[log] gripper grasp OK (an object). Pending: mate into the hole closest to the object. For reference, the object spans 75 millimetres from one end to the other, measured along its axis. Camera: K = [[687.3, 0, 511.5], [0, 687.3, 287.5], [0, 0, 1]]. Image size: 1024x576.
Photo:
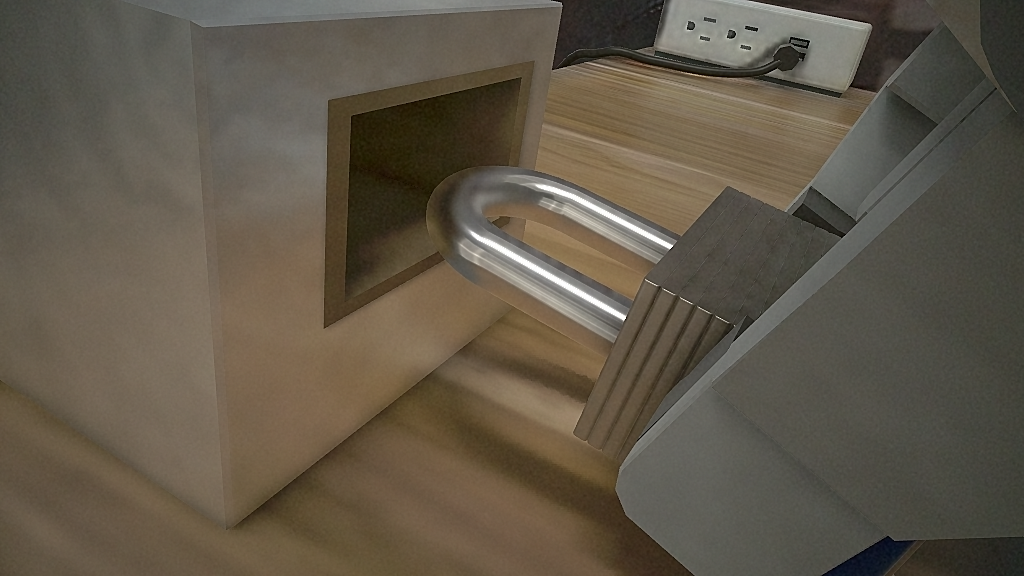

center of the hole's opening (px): (442, 177)
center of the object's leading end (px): (446, 185)
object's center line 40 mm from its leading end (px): (682, 308)
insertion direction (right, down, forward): [-0.86, -0.34, 0.37]
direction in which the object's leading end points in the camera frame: [-0.84, -0.47, 0.28]
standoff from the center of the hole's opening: 1.8 mm
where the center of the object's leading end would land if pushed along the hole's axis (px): (436, 182)
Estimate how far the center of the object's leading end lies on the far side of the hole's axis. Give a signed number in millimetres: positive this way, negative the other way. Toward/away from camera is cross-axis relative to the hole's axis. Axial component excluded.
-1.3
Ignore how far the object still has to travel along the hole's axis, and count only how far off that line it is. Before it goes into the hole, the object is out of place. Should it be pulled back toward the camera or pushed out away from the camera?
Pushed out
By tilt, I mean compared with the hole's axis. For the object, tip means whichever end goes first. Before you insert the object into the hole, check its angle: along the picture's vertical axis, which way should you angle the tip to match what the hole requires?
Down
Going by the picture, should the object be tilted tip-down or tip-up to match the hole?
tip-down
